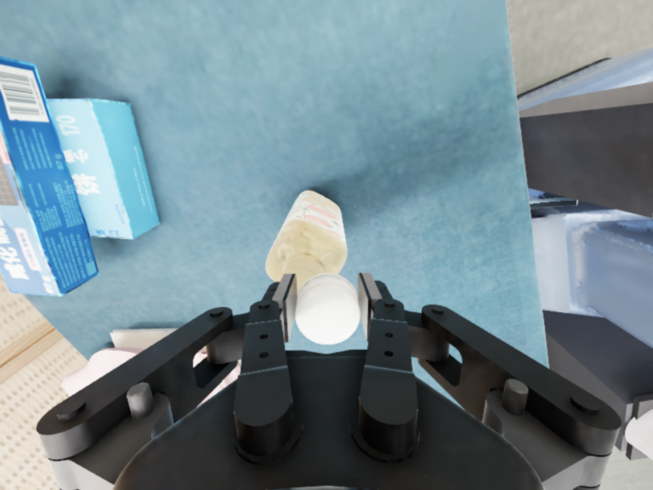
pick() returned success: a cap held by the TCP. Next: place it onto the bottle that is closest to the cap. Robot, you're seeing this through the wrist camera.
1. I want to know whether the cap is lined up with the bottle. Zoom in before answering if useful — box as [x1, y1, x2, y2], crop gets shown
[250, 220, 430, 400]
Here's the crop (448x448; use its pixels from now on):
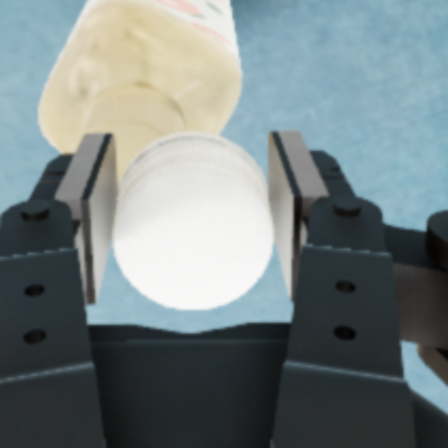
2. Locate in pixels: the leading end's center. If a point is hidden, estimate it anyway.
[192, 202]
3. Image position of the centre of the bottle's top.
[126, 171]
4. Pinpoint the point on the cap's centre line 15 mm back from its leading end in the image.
[193, 232]
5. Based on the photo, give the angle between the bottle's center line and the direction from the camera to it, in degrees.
32°
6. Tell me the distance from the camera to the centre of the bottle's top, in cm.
18.0 cm
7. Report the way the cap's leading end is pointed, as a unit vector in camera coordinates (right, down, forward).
[0.00, -0.25, 0.97]
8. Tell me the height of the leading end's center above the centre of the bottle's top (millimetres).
15 mm
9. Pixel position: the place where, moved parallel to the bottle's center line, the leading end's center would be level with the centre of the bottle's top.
[193, 171]
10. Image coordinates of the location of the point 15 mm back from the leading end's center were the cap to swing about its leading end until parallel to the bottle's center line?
[192, 240]
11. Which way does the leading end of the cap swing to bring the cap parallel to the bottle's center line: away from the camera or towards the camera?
Towards
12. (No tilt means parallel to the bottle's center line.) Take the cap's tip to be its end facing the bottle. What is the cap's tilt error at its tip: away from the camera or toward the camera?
The tip is off by 8° away from the camera.
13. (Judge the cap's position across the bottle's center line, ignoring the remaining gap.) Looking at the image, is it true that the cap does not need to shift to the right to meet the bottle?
Yes
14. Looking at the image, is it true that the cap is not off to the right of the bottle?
No
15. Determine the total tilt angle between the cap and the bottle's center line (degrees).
8°
